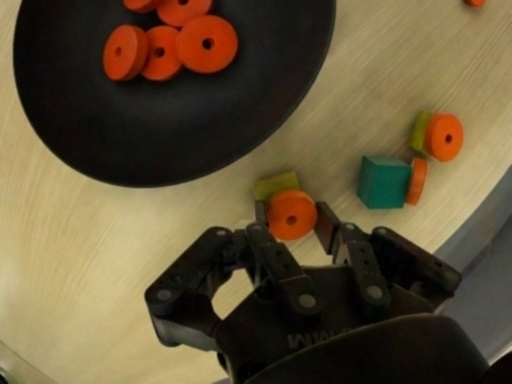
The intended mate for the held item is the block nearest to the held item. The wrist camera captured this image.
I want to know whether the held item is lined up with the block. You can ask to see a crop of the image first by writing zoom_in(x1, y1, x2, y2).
zoom_in(220, 150, 340, 270)
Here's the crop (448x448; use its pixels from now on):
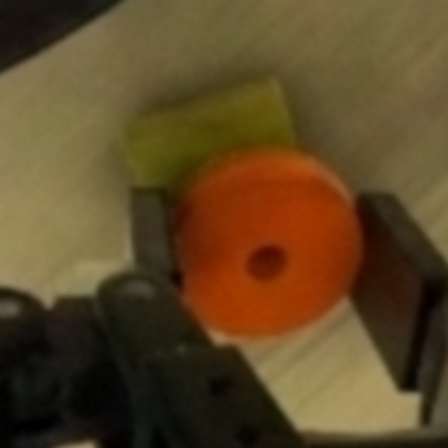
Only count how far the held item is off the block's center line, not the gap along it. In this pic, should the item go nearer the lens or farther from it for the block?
Nearer
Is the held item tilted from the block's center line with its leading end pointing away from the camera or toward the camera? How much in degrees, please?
Toward, 5°
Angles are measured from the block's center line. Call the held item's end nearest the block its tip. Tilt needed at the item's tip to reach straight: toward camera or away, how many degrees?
Away, 5°
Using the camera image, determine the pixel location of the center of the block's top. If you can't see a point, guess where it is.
(225, 190)
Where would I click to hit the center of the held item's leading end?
(257, 231)
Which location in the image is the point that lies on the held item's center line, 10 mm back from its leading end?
(266, 261)
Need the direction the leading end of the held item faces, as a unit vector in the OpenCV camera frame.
[-0.04, -0.47, 0.88]
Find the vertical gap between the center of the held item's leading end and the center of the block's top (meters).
0.0038 m
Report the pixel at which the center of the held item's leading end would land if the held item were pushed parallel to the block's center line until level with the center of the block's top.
(255, 222)
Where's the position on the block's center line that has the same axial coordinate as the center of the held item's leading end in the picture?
(227, 199)
